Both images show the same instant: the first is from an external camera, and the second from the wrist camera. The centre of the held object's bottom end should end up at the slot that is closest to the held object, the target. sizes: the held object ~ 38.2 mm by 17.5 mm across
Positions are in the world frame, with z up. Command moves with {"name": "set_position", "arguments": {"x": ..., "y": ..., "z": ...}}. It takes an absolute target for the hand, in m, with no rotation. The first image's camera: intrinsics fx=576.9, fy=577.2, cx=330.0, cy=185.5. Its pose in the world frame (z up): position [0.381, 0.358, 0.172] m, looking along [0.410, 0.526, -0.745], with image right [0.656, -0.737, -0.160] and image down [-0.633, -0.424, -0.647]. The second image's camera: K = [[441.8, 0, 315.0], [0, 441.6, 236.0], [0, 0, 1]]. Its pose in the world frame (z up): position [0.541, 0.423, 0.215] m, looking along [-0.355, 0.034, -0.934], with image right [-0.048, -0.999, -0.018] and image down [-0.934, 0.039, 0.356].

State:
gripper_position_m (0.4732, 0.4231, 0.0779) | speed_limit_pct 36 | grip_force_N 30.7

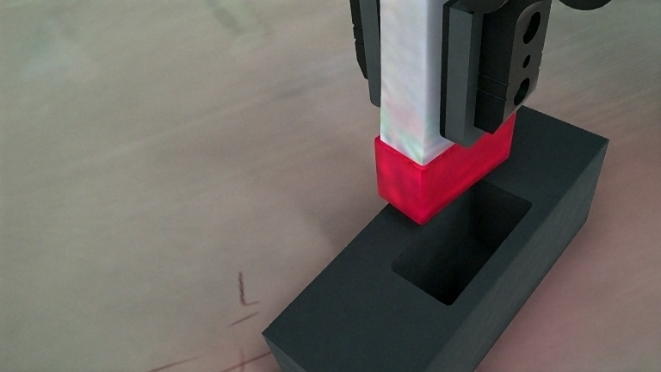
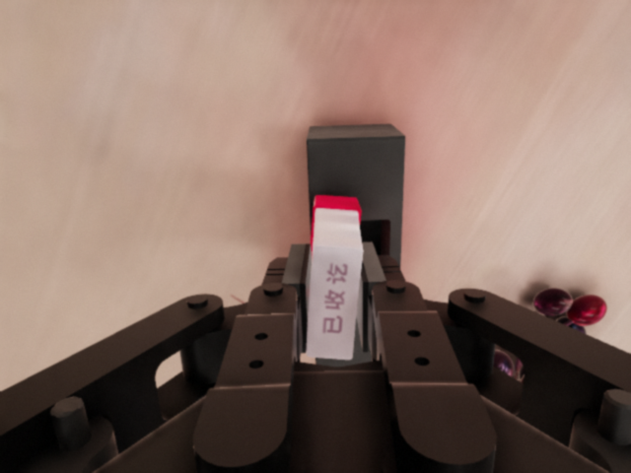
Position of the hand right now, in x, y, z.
(0.4732, 0.4231, 0.0779)
